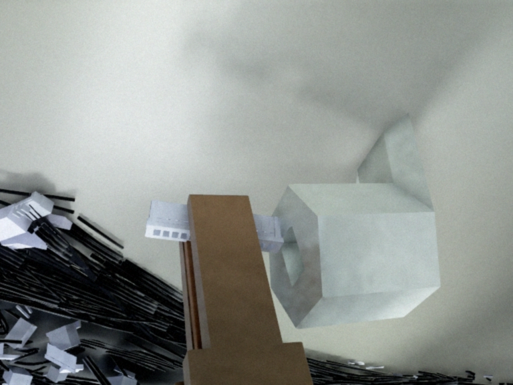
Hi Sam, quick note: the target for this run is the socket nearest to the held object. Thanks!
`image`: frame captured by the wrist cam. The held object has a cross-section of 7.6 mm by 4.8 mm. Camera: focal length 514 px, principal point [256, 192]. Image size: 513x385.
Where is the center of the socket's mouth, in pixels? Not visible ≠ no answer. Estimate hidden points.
[291, 255]

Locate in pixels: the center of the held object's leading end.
[280, 234]

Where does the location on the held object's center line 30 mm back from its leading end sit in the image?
[152, 217]

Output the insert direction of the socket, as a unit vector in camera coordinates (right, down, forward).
[0.94, -0.01, 0.35]

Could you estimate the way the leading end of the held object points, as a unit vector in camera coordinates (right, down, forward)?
[0.97, 0.14, 0.21]

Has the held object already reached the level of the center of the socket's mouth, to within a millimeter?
yes

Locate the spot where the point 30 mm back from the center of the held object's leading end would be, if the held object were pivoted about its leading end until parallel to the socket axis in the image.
[152, 240]

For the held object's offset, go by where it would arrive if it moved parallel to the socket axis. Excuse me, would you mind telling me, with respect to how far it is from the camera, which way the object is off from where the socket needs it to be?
Too far from the camera

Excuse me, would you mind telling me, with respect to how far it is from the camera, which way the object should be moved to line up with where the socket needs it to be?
Nearer the camera

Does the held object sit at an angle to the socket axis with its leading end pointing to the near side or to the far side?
near side

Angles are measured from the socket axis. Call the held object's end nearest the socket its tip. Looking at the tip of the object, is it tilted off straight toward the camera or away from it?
Toward

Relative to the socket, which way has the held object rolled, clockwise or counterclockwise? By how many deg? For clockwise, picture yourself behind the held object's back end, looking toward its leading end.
counterclockwise, 2 degrees

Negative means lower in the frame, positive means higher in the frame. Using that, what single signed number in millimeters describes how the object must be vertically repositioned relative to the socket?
-5.0 mm

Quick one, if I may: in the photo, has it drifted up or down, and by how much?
Up, 5.0 mm

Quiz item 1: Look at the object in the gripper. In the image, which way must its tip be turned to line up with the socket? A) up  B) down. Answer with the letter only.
A

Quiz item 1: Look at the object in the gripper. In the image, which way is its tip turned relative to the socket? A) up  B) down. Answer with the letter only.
B
